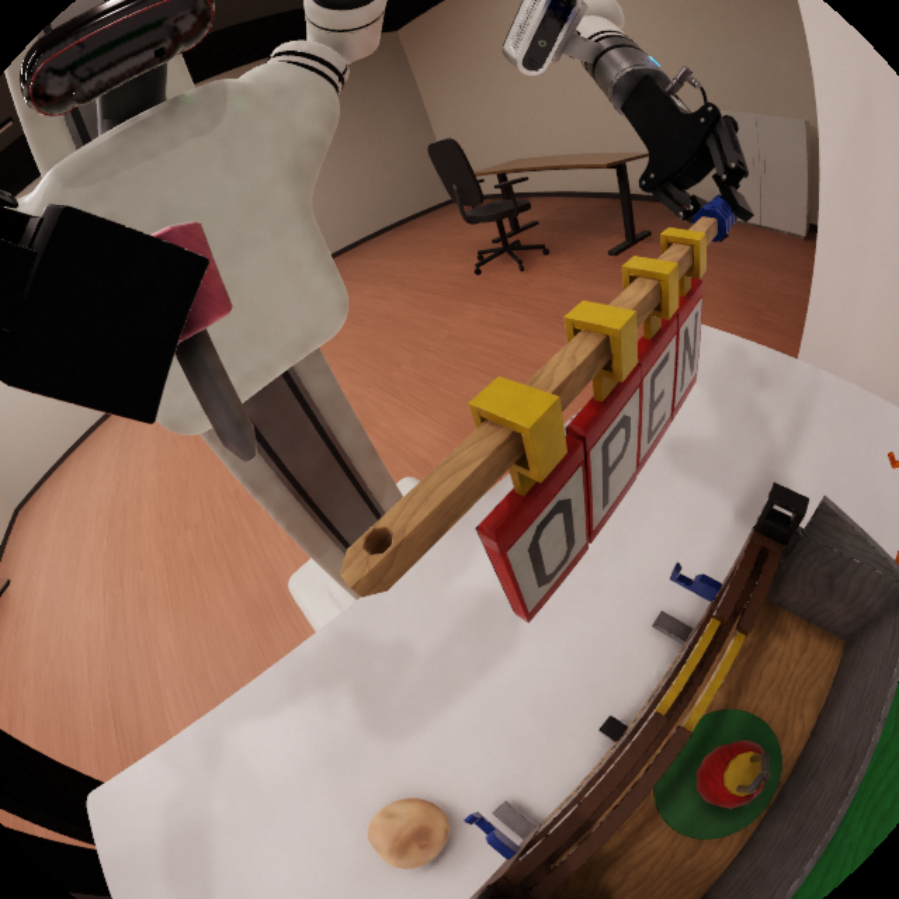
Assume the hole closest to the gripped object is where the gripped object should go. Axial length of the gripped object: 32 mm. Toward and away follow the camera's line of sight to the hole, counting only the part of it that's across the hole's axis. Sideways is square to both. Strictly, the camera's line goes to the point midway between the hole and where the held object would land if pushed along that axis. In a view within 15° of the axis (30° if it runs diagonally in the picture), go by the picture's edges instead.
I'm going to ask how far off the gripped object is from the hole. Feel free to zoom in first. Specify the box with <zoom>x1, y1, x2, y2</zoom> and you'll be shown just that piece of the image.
<zoom>0, 270, 460, 730</zoom>
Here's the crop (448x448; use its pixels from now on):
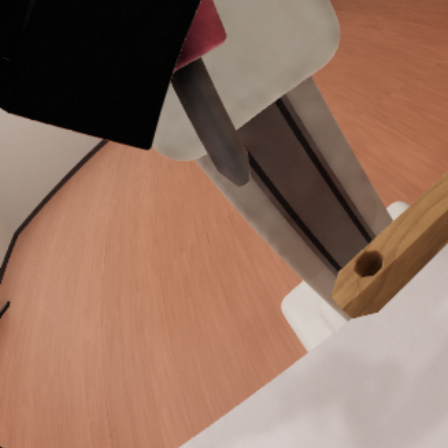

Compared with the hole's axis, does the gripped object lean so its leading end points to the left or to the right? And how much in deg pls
left, 8°

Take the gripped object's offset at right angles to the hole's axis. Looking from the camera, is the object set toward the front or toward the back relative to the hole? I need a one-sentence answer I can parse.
It is set toward the front.

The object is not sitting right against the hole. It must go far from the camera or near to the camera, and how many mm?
Far from the camera, by 5 mm.

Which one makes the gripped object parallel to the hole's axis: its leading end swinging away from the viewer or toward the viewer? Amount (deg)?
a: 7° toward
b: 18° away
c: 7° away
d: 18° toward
c

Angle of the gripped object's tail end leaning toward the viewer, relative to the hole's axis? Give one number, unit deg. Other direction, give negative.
-7

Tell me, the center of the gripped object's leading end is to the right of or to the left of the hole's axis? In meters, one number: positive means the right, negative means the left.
-0.008

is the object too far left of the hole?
yes

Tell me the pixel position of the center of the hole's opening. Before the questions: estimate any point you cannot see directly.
[369, 263]

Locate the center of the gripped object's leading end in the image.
[244, 183]

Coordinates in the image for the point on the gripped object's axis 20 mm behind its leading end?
[180, 57]

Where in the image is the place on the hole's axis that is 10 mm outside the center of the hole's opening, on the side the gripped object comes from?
[348, 236]

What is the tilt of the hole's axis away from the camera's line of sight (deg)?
42°

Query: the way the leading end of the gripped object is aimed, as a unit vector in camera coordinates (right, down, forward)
[0.26, 0.81, 0.53]

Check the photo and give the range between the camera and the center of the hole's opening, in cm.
8.4 cm

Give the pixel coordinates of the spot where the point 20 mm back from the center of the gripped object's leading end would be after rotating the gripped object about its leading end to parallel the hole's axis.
[162, 70]

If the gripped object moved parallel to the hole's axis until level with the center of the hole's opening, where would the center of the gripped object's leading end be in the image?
[351, 301]

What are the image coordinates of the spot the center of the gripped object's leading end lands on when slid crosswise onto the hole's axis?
[278, 138]
